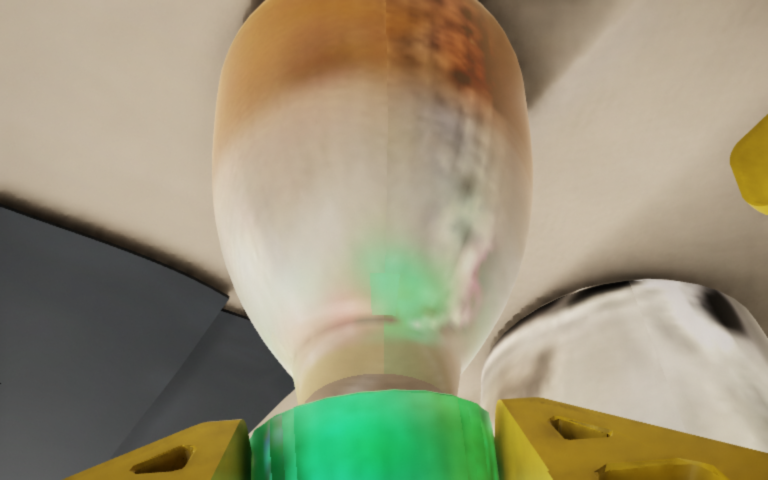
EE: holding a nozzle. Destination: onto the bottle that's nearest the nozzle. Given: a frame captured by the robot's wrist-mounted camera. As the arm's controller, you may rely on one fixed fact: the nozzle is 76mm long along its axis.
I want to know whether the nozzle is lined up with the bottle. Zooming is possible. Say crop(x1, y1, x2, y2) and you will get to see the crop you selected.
crop(200, 90, 590, 480)
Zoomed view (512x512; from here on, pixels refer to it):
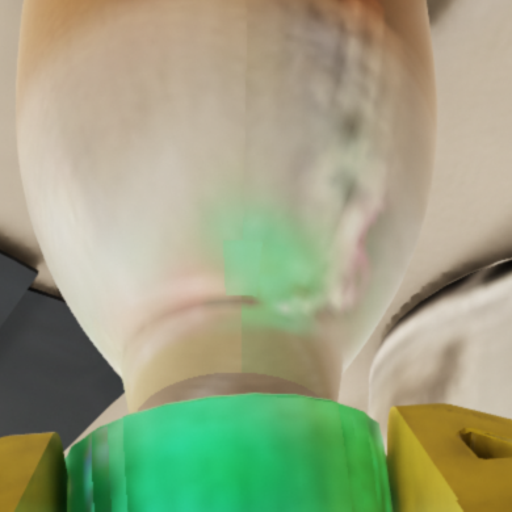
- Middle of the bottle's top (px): (233, 430)
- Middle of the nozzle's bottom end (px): (223, 448)
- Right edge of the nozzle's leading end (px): (380, 433)
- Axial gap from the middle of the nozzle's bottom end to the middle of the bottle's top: 11 mm
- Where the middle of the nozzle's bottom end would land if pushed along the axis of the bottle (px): (223, 358)
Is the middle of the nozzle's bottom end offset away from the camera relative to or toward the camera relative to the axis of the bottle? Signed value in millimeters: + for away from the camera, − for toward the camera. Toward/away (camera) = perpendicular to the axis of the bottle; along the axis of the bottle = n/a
-15
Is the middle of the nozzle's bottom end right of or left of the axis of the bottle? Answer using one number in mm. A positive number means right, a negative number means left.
-1
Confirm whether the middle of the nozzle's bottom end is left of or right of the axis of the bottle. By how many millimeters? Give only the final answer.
1 mm left
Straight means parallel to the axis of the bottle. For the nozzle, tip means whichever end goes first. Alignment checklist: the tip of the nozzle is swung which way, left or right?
left
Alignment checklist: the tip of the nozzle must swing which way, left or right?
right
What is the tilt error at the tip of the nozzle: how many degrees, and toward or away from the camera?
13° toward the camera
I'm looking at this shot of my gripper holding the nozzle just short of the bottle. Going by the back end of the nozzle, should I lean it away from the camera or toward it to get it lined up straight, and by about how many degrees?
Toward the camera, 13°
